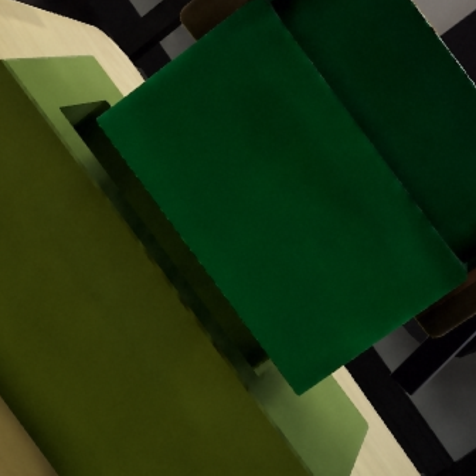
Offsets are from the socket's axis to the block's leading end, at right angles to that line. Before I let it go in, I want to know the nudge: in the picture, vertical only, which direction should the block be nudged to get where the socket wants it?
Up
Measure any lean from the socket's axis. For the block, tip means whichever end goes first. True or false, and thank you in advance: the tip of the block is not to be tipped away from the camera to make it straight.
False
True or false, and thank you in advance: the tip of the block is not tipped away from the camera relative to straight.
True
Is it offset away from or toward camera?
Toward
